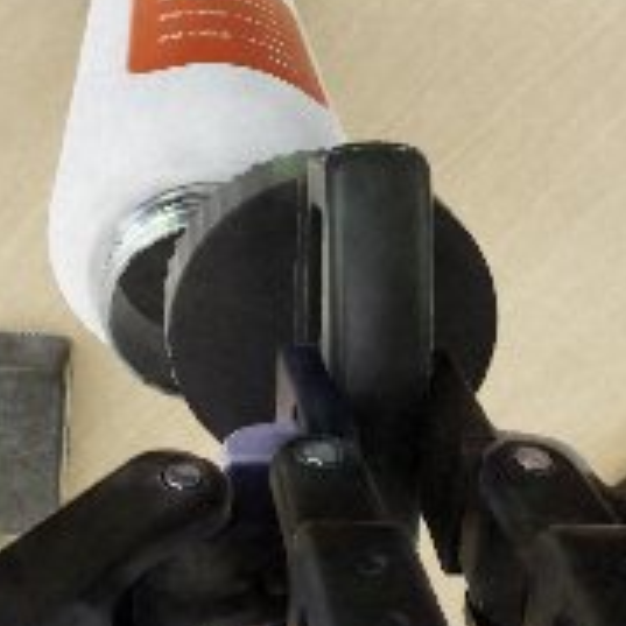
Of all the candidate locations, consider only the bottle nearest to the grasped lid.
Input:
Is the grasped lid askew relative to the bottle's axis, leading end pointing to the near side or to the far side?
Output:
far side
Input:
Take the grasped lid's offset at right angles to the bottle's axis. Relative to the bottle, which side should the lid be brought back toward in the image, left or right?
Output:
Left
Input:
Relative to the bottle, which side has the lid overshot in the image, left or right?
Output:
Right
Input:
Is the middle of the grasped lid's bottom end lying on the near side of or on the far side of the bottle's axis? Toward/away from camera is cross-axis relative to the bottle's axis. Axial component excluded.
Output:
near side
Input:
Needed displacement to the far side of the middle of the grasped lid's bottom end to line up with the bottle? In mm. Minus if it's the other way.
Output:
14
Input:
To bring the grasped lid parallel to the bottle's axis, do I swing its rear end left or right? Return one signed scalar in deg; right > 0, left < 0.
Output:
-2
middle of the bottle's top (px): [215, 317]
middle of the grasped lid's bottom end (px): [317, 297]
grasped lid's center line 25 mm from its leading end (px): [336, 342]
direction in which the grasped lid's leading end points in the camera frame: [-0.02, -0.29, 0.96]
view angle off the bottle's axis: 36 degrees
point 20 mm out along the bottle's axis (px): [219, 368]
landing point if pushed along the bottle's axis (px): [307, 255]
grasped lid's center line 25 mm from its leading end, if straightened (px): [333, 367]
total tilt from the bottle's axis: 14 degrees
